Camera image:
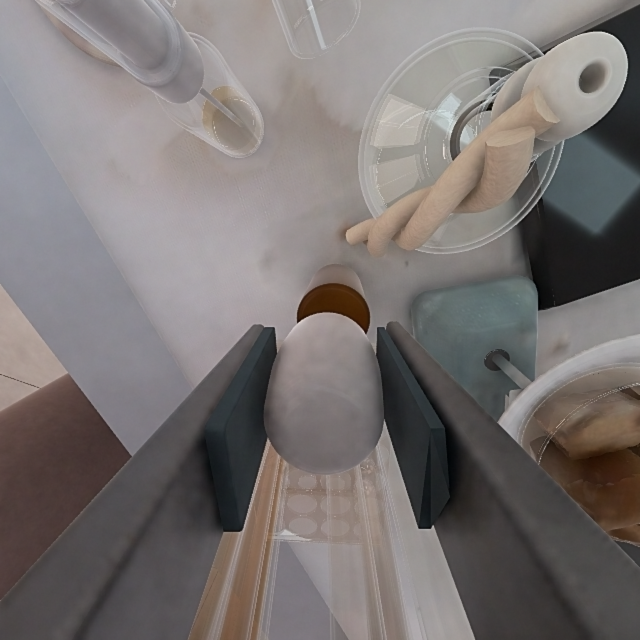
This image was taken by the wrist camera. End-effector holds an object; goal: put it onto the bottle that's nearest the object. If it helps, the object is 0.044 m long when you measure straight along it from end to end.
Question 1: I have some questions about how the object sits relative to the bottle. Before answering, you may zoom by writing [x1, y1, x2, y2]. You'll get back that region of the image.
[190, 260, 470, 540]
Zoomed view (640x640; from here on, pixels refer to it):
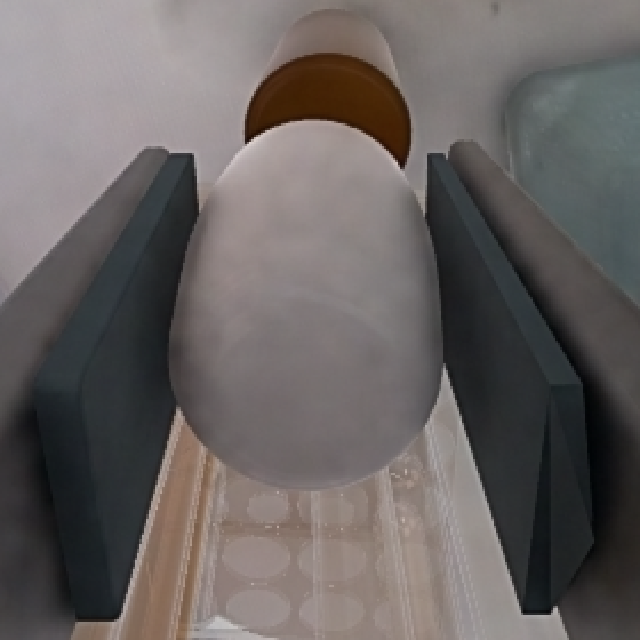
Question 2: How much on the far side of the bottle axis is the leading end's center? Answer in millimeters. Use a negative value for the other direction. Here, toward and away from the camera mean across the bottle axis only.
3.0
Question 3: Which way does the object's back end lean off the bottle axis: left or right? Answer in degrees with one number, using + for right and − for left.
0
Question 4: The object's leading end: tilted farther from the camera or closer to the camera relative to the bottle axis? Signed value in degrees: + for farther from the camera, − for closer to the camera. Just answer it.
8
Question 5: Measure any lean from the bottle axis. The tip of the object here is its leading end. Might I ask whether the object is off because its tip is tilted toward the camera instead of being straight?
No
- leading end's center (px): (313, 217)
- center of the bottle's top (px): (328, 140)
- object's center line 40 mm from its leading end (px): (304, 365)
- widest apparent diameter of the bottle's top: 162 px
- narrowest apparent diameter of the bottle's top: 152 px
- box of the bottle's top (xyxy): [249, 61, 408, 214]
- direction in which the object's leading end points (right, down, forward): [0.05, -0.20, 0.98]
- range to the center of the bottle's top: 11.7 cm
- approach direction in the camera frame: [0.05, -0.34, 0.94]
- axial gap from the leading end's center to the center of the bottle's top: 25.2 mm
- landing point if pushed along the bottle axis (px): (317, 155)
